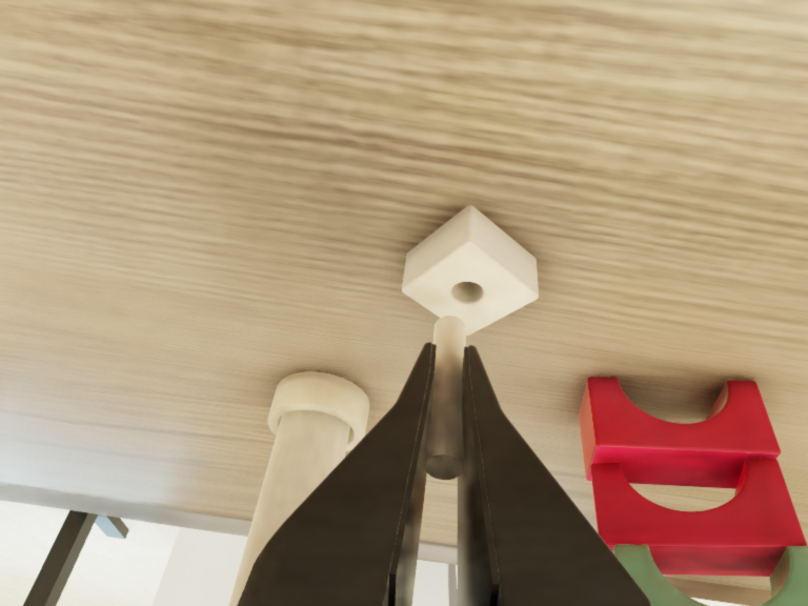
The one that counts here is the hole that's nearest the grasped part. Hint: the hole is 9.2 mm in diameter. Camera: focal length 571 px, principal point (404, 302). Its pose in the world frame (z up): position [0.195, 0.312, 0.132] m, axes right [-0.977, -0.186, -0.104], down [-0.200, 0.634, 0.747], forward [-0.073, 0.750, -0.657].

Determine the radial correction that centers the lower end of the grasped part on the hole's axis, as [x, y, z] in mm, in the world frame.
[-3.6, -4.4, 0.0]

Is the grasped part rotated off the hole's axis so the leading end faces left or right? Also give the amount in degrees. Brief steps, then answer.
Leading end at (450, 327)
30 mm back along its center line: (446, 404)
If it were straight, that would be at (444, 418)
The difference has a component of 2.1 px right
At about 4.01 px/mm, that's 2.1 / 4.01 = 0.5 mm
Its back end leans asin(0.5 / 30) = 1° that way, so its leading end points left
Answer: 1° left

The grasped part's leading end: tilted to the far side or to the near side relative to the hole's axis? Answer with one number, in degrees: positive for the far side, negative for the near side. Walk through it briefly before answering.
Leading end at (450, 327)
30 mm back along its center line: (446, 404)
If it were straight, that would be at (444, 418)
The difference has a component of 11.9 px to the near side
At about 2.08 px/mm, that's 11.9 / 2.08 = 5.7 mm
Its back end leans asin(5.7 / 30) = 11° that way, so its leading end points to the far side
Answer: 11

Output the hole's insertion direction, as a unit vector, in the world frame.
[0.00, 0.00, -1.00]

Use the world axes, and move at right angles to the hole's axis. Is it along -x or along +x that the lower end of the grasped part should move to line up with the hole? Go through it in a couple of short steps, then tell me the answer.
Move right ≈ 4.5 mm, along [-0.97, -0.22, 0.00]
Move to the far side ≈ -3.5 mm, along [-0.22, 0.97, 0.00]
x: 4.5 × -0.97 + -3.5 × -0.22 = -3.6 mm
Answer: -x

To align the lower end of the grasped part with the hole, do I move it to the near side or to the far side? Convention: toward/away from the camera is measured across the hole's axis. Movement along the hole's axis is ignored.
Near side

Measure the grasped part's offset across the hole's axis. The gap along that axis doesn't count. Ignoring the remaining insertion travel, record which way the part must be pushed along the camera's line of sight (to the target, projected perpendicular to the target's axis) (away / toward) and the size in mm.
Toward, 3.5 mm

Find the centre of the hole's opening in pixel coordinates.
(467, 293)

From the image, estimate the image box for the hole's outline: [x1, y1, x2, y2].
[451, 282, 483, 304]

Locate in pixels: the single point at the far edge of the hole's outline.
(466, 304)

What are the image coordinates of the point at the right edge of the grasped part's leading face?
(465, 327)

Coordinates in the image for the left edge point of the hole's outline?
(451, 293)

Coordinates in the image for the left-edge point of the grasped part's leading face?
(434, 326)

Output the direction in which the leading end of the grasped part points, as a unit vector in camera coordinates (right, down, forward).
[0.09, -0.61, 0.79]

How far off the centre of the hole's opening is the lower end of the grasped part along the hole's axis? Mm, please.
10.0 mm

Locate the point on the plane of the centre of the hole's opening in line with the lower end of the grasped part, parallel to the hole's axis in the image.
(451, 301)
